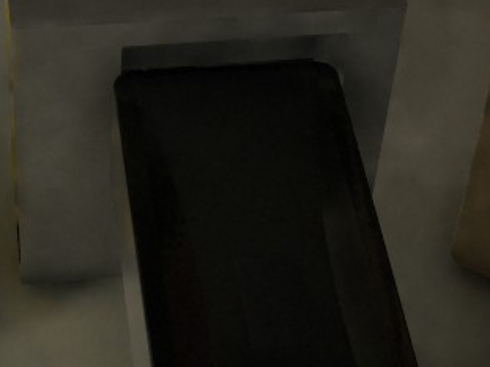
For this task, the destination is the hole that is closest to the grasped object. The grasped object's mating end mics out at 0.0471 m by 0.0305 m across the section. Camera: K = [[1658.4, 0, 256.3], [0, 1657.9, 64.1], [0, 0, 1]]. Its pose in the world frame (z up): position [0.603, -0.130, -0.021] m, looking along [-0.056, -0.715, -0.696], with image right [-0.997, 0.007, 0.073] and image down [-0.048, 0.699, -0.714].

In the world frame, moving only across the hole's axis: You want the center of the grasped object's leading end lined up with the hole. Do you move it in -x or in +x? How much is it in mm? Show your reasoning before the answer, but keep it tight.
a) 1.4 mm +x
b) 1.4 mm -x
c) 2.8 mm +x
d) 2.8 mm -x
Move right ≈ 3.7 mm, along [-0.97, -0.15, 0.20]
Move away from the camera ≈ -3.8 mm, along [-0.20, -0.03, -0.98]
x: 3.7 × -0.97 + -3.8 × -0.2 = -2.8 mm
Final answer: d
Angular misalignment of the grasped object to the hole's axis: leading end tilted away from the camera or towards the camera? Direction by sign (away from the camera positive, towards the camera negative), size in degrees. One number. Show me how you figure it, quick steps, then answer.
Leading end at [219, 116]
50 mm back along its center line: [255, 300]
If it were straight, that would be at [257, 303]
The difference has a component of 3.0 px towards the camera
At about 3.12 px/mm, that's 3.0 / 3.12 = 1.0 mm
Its rear end leans asin(1.0 / 50) = 1° that way, so its leading end points away from the camera
Final answer: +1
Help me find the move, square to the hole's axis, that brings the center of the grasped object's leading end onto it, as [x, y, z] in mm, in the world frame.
[-2.8, -0.5, 4.5]
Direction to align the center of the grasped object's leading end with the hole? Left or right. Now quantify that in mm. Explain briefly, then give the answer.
Leading end at [219, 116], hole at [232, 93]
Gap along the axis ≈ 2.2 mm
Pushed straight in, it lands at [217, 108]
Its miss has a component of 17.4 px left
Scale that way ≈ 4.7 px/mm
Offset = 17.4 / 4.7 = 3.7 mm
Final answer: right, 3.7 mm
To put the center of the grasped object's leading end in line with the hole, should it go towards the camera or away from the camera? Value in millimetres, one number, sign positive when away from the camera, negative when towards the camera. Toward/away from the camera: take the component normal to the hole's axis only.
-3.8
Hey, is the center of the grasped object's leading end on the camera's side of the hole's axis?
no
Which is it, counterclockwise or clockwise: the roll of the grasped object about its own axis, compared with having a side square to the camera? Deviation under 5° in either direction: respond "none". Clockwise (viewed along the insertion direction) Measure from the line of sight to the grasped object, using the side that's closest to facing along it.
clockwise
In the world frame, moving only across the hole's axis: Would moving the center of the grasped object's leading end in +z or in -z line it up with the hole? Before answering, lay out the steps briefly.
Move right ≈ 3.7 mm, along [-0.97, -0.15, 0.20]
Move away from the camera ≈ -3.8 mm, along [-0.20, -0.03, -0.98]
z: 3.7 × 0.2 + -3.8 × -0.98 = 4.5 mm
Final answer: +z
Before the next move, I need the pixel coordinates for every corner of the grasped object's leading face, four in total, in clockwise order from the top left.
[116, 69], [329, 58], [314, 159], [113, 171]
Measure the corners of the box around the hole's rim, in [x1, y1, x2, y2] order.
[118, 32, 350, 151]
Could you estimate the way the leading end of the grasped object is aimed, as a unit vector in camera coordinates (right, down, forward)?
[-0.15, -0.69, 0.71]
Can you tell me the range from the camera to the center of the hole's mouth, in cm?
35.2 cm
